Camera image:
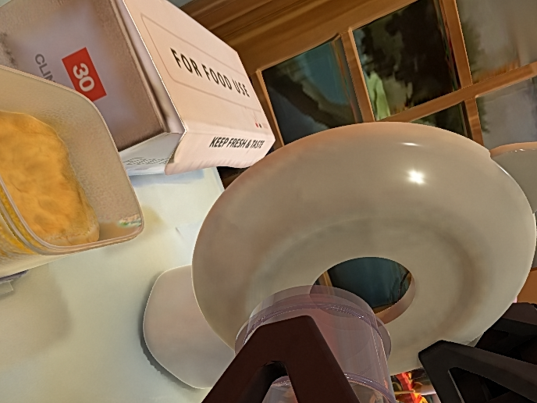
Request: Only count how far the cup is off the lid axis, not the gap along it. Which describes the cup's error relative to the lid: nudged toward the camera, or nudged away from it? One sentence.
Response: It's nudged toward the camera.
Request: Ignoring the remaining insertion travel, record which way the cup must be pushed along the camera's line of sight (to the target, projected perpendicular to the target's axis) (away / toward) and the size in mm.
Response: Away, 26 mm
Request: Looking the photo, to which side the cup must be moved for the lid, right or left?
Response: Right
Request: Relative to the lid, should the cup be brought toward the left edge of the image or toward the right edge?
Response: It should be brought toward the right edge.
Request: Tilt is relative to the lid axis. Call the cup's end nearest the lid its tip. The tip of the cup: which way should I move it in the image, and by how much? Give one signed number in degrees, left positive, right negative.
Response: 2°
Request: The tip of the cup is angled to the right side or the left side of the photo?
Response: It is angled to the right side.
